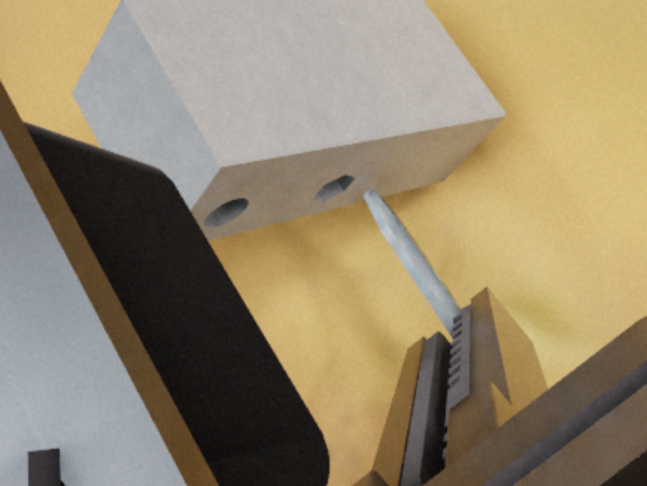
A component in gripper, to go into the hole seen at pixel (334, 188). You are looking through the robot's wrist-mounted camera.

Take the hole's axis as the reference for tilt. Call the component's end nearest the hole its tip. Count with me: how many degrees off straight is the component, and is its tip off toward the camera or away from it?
4.8 degrees, away from the camera.
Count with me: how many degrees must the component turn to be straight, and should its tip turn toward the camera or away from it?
4.8 degrees, toward the camera.
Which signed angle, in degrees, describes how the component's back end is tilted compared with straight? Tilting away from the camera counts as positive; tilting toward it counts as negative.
-4.8°
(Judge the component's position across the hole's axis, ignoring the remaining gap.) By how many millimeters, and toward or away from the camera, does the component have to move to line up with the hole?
8 mm toward the camera.
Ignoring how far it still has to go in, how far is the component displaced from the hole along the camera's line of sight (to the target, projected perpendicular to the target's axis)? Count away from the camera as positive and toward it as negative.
+8 mm
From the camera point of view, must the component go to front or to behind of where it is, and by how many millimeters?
To front, 8 mm
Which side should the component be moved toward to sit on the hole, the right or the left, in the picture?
left
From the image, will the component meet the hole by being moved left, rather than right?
Yes
